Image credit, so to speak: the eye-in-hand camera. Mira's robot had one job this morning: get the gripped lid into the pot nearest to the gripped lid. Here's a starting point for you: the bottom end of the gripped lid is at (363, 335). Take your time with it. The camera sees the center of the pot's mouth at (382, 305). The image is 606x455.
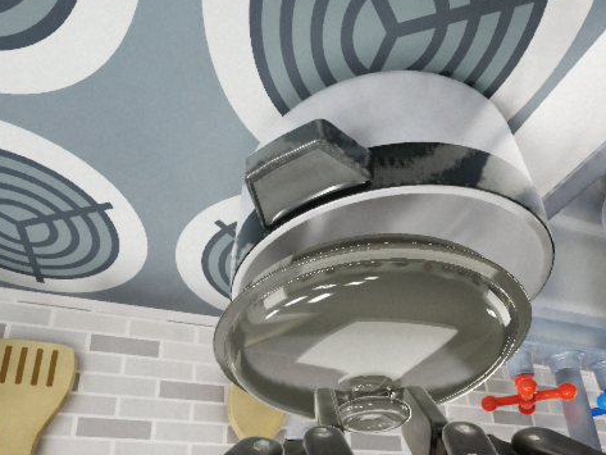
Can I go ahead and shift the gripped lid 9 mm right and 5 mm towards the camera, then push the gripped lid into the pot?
Not yet. Swing the gripped lid's rear end 5° away from the camera, pivoting on its leading end. Then make that move, and slide it straight in.
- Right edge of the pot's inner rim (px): (537, 285)
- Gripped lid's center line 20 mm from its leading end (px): (367, 377)
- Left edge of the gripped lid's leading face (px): (235, 352)
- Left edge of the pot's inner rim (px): (245, 323)
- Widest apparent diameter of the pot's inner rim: 308 px
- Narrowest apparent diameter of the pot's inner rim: 162 px
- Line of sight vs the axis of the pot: 59°
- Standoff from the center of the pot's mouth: 10 mm
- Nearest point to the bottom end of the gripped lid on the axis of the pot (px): (384, 327)
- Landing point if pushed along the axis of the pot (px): (361, 314)
